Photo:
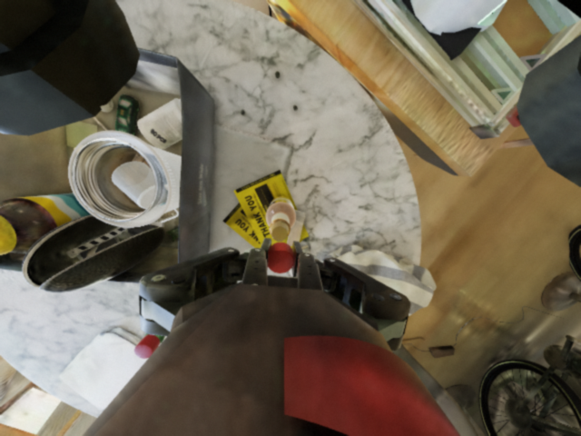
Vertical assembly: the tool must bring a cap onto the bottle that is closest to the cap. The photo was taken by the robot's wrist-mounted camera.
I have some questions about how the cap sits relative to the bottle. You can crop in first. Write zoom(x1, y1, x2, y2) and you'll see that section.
zoom(210, 210, 310, 310)
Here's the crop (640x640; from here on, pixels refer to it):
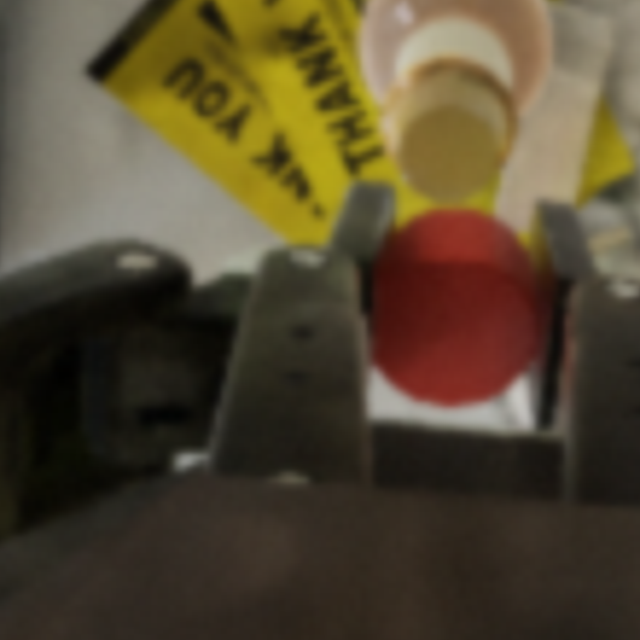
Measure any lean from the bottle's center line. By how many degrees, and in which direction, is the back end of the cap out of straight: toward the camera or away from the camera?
8°, away from the camera
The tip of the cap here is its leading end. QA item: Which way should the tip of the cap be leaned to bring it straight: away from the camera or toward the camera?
The tip should be leaned 8° away from the camera.
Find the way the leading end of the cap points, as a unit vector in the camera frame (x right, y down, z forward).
[-0.03, -0.35, 0.93]
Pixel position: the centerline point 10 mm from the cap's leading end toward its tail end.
(452, 316)
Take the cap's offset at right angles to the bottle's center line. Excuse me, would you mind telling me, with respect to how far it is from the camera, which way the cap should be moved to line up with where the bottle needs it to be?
Nearer the camera
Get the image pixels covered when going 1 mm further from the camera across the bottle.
5.4
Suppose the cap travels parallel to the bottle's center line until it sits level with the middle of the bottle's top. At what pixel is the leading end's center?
(457, 193)
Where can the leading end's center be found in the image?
(454, 277)
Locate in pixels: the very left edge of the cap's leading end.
(373, 274)
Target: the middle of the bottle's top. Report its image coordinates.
(447, 155)
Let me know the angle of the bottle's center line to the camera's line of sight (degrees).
18 deg
